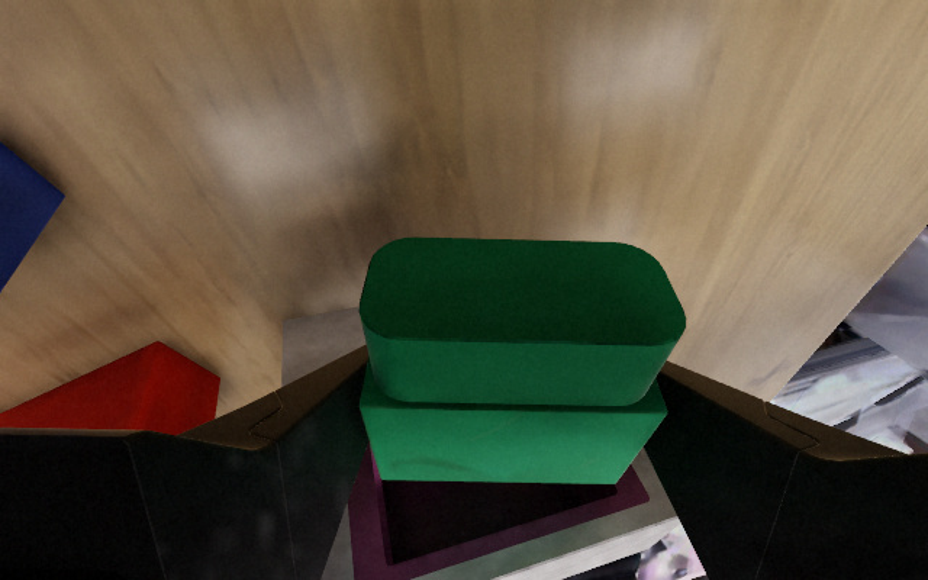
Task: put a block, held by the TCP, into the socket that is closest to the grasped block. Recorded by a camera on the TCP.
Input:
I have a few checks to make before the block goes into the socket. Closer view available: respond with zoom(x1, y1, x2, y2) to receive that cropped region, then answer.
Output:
zoom(330, 180, 730, 580)
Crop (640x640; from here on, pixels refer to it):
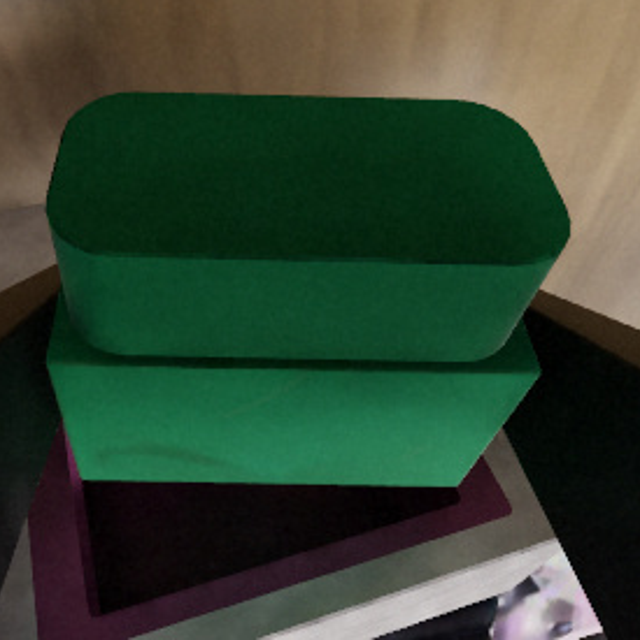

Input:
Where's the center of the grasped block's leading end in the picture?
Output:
(265, 395)

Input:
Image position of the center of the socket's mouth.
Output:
(255, 457)

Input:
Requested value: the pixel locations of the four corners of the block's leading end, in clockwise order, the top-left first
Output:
(102, 317), (421, 324), (460, 487), (78, 480)

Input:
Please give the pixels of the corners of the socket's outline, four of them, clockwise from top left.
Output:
(62, 415), (377, 336), (463, 502), (89, 619)

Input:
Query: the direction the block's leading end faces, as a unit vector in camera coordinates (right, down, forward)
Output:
[-0.02, 0.71, 0.71]

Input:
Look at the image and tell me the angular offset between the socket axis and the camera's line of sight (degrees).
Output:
23

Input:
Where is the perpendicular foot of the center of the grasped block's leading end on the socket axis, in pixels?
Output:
(259, 432)

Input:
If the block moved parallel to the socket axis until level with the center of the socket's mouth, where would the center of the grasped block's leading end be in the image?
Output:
(261, 420)

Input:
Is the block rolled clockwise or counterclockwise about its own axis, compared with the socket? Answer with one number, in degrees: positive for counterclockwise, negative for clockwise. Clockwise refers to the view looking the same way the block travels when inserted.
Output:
-16

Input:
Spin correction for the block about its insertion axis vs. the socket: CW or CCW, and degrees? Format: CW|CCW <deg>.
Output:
CCW 16

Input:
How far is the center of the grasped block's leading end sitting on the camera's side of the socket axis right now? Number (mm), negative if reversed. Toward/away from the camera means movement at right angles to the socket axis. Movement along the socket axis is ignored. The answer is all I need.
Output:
-7

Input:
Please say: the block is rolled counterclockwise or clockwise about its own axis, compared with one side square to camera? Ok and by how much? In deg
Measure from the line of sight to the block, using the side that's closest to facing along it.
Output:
11° counterclockwise

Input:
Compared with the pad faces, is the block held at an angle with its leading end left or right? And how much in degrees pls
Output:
0°

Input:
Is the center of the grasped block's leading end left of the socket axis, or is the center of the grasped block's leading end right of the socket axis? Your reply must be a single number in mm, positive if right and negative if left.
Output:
0

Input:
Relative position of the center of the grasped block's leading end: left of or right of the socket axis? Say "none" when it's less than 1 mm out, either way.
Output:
none
